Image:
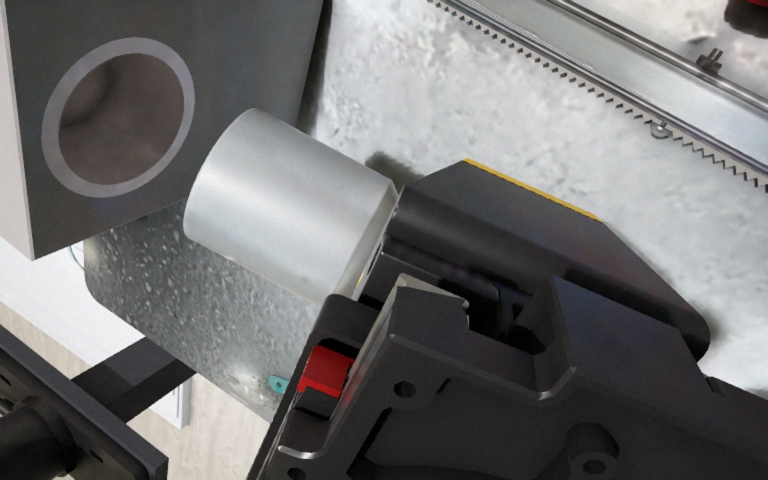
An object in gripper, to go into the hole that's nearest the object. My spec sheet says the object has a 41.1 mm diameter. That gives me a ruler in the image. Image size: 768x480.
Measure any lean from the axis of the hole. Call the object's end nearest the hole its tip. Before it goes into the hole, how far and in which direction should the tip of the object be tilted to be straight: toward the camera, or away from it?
17.3° away from the camera

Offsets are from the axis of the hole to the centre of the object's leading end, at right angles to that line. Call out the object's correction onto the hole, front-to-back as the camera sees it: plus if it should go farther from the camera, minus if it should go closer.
-1.9 mm

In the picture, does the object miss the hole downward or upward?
It misses upward in the picture.
